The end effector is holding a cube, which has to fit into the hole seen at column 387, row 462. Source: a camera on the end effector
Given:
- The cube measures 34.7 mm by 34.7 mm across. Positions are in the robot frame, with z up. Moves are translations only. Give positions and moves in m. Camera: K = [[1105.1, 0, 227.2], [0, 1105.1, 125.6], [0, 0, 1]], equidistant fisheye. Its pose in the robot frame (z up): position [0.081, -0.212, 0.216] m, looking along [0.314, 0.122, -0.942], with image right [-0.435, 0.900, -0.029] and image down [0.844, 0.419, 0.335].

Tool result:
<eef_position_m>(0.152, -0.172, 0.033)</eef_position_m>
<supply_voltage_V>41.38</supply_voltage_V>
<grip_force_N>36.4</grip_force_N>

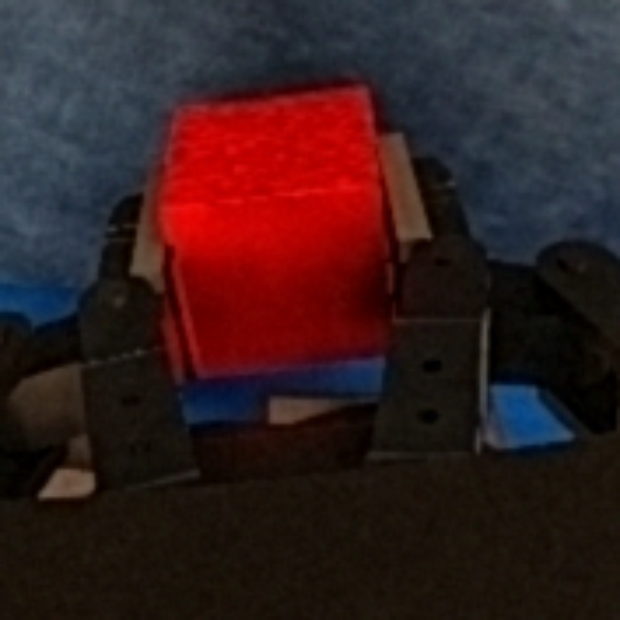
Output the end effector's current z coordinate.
0.033 m

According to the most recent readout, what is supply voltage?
41.38 V

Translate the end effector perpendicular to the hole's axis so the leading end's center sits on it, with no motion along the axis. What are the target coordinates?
(0.145, -0.158, 0.058)
